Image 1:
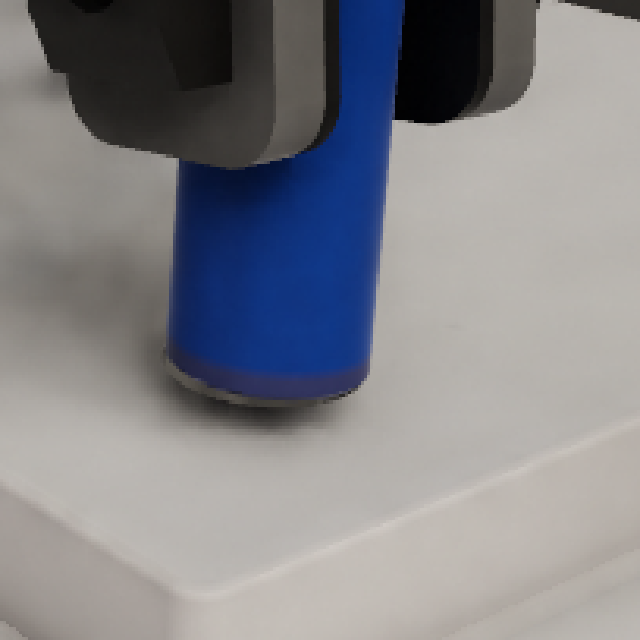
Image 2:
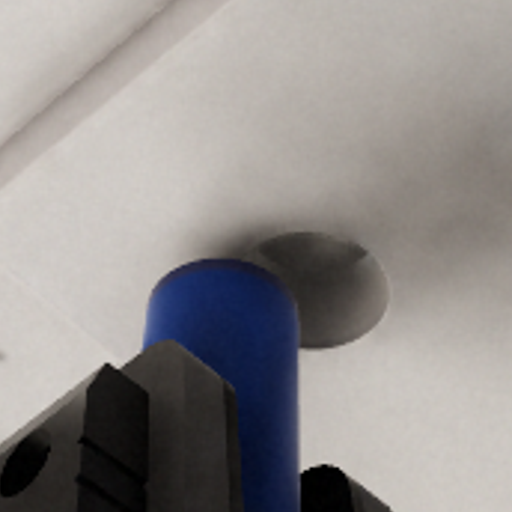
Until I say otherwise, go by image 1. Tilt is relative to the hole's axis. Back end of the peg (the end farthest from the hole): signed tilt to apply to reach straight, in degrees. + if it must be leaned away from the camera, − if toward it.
-3°

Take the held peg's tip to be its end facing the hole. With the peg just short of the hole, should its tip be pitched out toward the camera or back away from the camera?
Back away from the camera

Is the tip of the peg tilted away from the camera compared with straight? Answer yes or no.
no

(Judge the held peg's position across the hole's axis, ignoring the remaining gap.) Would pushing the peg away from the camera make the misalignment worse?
No

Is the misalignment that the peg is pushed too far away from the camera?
No
